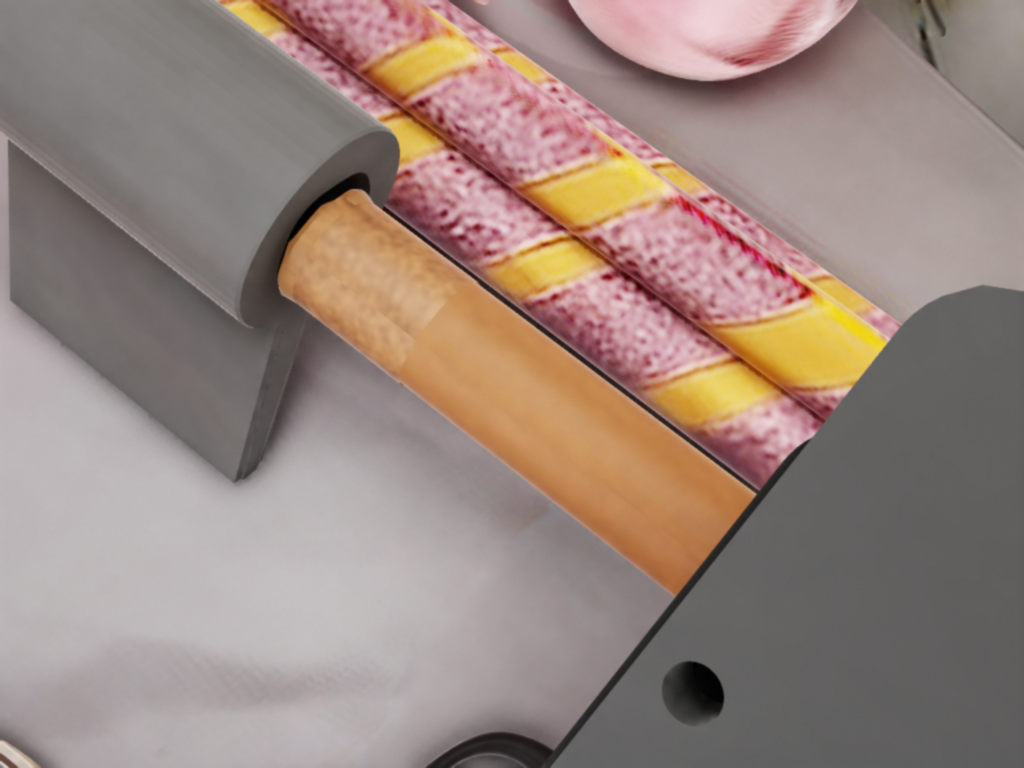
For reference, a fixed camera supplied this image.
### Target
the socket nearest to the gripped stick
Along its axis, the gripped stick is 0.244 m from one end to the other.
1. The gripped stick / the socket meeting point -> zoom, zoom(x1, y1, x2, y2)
zoom(200, 120, 780, 700)
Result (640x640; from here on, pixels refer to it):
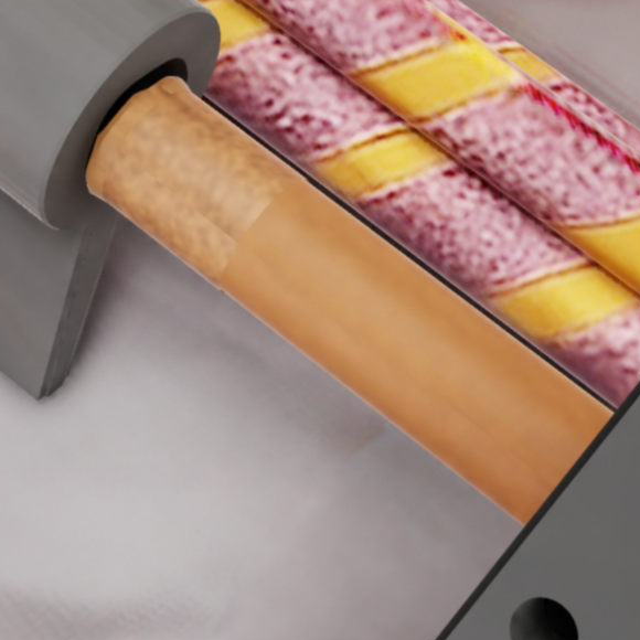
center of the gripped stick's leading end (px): (129, 131)
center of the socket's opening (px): (135, 123)
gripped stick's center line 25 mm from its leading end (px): (278, 246)
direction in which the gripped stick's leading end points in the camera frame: [-0.78, -0.60, 0.17]
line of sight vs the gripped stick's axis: 69°
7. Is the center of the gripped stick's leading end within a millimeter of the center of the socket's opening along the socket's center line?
yes
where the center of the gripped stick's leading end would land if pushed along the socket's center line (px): (125, 129)
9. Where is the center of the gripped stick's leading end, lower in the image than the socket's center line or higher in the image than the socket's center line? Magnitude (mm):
1 mm lower
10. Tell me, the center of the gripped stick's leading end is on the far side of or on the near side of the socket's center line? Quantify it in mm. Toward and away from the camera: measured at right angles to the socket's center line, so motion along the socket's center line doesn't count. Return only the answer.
2 mm to the near side
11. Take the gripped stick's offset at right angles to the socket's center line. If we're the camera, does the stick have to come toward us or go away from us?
away from us
